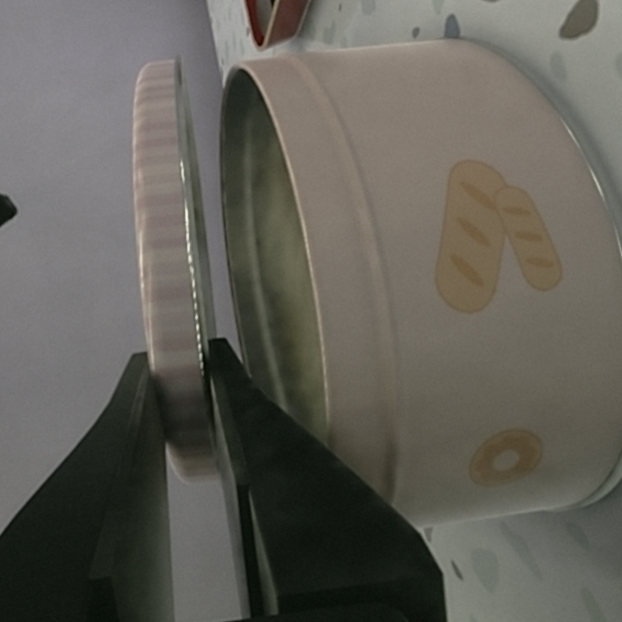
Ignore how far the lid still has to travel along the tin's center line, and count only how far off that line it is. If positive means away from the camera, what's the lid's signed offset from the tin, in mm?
+20.9 mm
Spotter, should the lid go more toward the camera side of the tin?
Yes
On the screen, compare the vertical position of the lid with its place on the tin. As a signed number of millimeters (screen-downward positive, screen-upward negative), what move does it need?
+9.4 mm
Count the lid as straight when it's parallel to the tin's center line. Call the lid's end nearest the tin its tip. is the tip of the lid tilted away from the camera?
no
